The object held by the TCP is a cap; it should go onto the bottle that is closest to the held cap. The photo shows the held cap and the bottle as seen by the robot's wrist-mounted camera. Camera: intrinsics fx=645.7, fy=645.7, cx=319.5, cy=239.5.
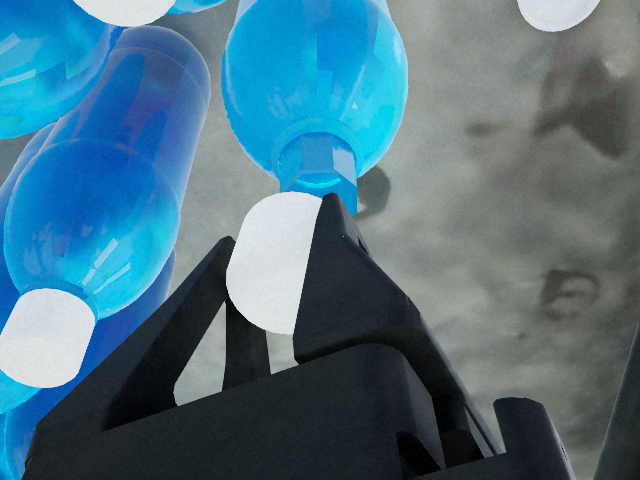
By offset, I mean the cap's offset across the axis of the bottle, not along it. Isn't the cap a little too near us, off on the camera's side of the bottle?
Yes
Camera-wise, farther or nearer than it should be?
Nearer
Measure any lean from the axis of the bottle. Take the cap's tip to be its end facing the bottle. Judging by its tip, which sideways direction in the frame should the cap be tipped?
Left
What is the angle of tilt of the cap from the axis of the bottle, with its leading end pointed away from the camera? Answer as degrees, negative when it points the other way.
9
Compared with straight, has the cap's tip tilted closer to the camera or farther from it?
Farther from the camera.
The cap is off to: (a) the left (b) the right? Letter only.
a
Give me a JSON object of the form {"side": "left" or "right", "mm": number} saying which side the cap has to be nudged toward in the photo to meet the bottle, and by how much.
{"side": "right", "mm": 7.2}
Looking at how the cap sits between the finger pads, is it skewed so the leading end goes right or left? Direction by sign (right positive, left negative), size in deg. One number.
0
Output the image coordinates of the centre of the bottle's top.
(318, 201)
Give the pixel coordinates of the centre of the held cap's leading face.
(294, 241)
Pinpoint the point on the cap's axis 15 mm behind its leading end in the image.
(289, 269)
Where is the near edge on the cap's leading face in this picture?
(294, 191)
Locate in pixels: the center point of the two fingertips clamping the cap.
(287, 230)
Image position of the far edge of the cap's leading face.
(294, 286)
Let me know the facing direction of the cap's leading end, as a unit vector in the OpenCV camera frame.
[0.06, -0.49, 0.87]
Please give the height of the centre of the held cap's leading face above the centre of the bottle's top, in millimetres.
21.5
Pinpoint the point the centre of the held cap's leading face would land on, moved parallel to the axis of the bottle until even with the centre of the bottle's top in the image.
(295, 197)
